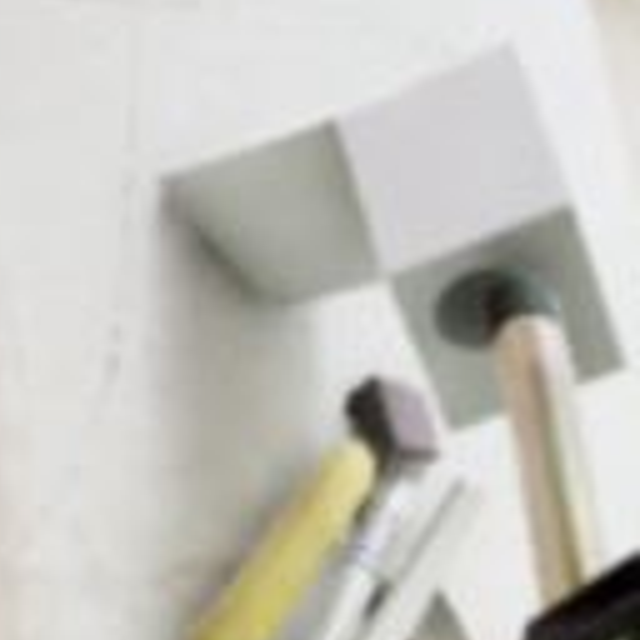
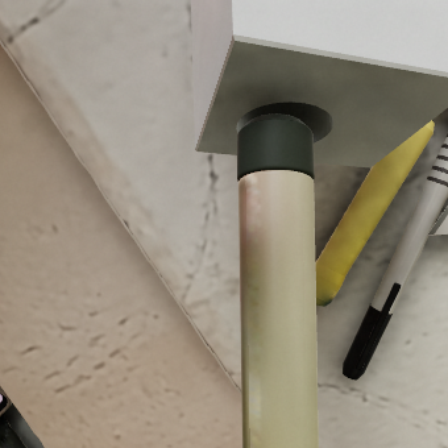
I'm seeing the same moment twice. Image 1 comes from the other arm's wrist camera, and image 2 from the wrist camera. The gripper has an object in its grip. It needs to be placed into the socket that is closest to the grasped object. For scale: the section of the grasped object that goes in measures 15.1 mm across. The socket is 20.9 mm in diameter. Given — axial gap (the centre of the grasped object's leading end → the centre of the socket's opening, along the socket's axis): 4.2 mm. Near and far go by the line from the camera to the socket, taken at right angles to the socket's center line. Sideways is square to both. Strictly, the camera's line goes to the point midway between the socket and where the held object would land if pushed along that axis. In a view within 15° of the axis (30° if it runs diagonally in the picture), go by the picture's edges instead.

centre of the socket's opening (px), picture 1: (481, 309)
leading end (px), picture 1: (517, 294)
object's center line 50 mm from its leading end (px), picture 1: (565, 523)
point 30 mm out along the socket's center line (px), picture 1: (518, 438)
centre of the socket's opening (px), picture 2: (284, 127)
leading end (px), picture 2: (275, 125)
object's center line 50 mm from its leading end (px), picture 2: (279, 381)
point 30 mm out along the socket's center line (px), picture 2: (290, 264)
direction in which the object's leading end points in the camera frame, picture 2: [-0.02, -1.00, 0.02]
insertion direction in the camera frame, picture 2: [-0.04, -1.00, 0.08]
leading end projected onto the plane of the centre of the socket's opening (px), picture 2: (274, 105)
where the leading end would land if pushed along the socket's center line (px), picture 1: (511, 277)
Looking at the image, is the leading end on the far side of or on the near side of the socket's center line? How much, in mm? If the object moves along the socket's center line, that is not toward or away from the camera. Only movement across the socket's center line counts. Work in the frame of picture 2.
near side, 9 mm
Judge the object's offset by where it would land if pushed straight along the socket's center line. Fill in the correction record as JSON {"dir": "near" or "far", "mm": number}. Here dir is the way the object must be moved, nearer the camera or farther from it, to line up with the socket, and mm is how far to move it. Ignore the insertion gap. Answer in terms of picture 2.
{"dir": "far", "mm": 9}
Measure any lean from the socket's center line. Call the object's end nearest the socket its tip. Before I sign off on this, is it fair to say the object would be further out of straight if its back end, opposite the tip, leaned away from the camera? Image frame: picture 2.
Yes
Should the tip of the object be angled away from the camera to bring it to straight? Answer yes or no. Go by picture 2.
yes
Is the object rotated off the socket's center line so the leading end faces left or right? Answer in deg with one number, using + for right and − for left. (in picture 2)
1
